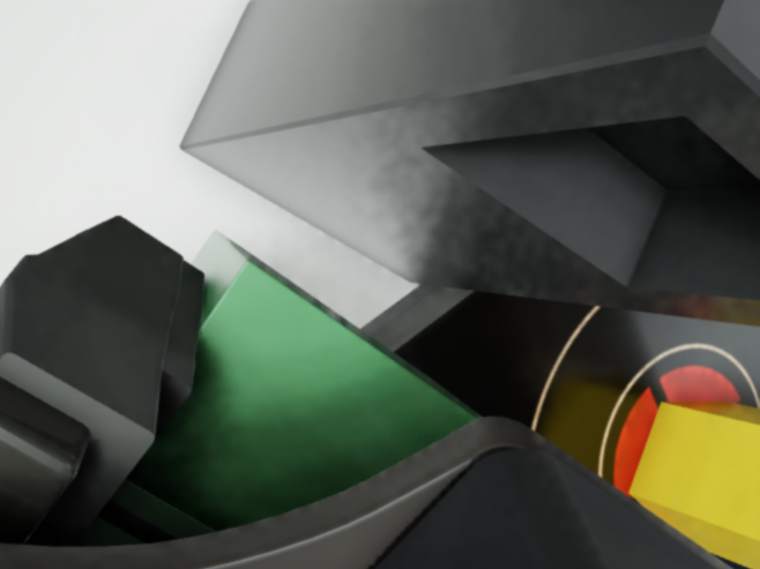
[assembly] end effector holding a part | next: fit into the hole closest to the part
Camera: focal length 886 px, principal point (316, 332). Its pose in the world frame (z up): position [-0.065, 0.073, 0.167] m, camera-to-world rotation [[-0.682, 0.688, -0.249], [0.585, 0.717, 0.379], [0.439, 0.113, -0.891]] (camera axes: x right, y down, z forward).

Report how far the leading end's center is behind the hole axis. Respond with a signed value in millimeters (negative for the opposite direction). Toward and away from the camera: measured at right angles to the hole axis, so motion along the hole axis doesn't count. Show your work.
Leading end at (359, 331), hole at (648, 224)
Gap along the axis ≈ 24.4 mm
Pushed straight in, it lands at (442, 147)
Its miss has a component of 2.6 px away from the viewer
Scale that way ≈ 2.9 px/mm
Offset = 2.6 / 2.9 = 0.9 mm
So: 0.9

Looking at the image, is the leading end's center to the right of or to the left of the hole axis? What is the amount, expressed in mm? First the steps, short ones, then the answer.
Leading end at (359, 331), hole at (648, 224)
Gap along the axis ≈ 24.4 mm
Pushed straight in, it lands at (442, 147)
Its miss has a component of 219.5 px to the left
Scale that way ≈ 8.65 px/mm
Offset = 219.5 / 8.65 = 25.4 mm
So: 25.4 mm left

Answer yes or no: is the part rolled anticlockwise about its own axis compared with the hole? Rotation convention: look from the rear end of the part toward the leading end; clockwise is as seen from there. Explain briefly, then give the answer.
Across its leading end, its midline runs from (228, 240) to (478, 413)
Matched to the hole, that would run from (234, 246) to (465, 404)
So it's rolled about 12° anticlockwise
So: Yes

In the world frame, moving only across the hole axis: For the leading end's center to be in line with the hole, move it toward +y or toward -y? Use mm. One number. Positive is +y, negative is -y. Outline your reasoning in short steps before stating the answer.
Move to the right ≈ 25.4 mm, along [-0.30, 0.75, 0.59]
Move away from the viewer ≈ -0.9 mm, along [-0.22, 0.55, -0.81]
y: 25.4 × 0.75 + -0.9 × 0.55 = 18.6 mm
So: 18.6

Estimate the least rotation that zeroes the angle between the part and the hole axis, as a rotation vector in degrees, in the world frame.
[4, -11, 6]

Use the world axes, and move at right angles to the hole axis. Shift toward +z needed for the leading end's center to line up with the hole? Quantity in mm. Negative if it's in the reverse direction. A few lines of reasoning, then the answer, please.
Move to the right ≈ 25.4 mm, along [-0.30, 0.75, 0.59]
Move away from the viewer ≈ -0.9 mm, along [-0.22, 0.55, -0.81]
z: 25.4 × 0.59 + -0.9 × -0.81 = 15.7 mm
So: 15.7

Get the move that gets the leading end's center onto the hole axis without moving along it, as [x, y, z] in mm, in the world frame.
[-7.5, 18.5, 15.6]

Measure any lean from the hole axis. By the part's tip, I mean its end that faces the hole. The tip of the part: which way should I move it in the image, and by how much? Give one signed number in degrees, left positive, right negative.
12°

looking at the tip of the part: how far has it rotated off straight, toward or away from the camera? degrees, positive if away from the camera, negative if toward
-6°

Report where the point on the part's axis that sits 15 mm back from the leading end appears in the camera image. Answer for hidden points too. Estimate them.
(286, 435)

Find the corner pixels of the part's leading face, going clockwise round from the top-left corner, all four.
(214, 228), (430, 378), (544, 463), (247, 259)

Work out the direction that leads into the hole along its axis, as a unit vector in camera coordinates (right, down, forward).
[0.41, -0.91, 0.09]

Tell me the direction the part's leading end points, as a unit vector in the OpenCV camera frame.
[0.57, -0.82, -0.05]

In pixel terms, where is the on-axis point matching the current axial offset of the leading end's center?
(565, 419)
